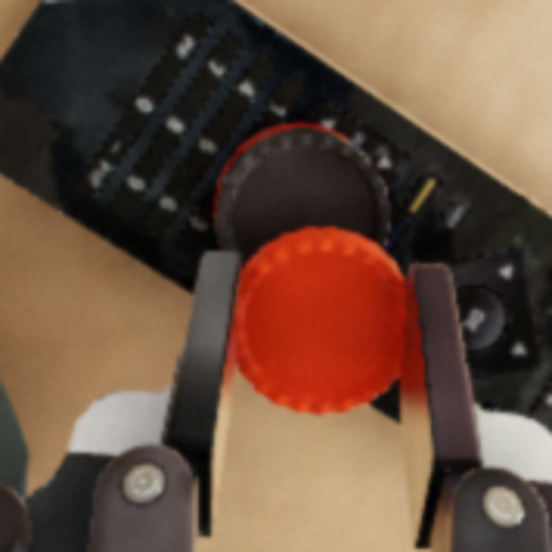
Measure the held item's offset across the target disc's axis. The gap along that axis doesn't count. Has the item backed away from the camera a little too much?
Yes
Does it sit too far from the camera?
Yes.
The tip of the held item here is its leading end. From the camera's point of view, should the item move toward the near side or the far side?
Toward the near side.
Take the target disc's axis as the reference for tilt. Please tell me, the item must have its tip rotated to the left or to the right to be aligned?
To the left.
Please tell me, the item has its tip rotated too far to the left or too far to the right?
Too far to the right.
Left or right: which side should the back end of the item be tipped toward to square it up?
Right
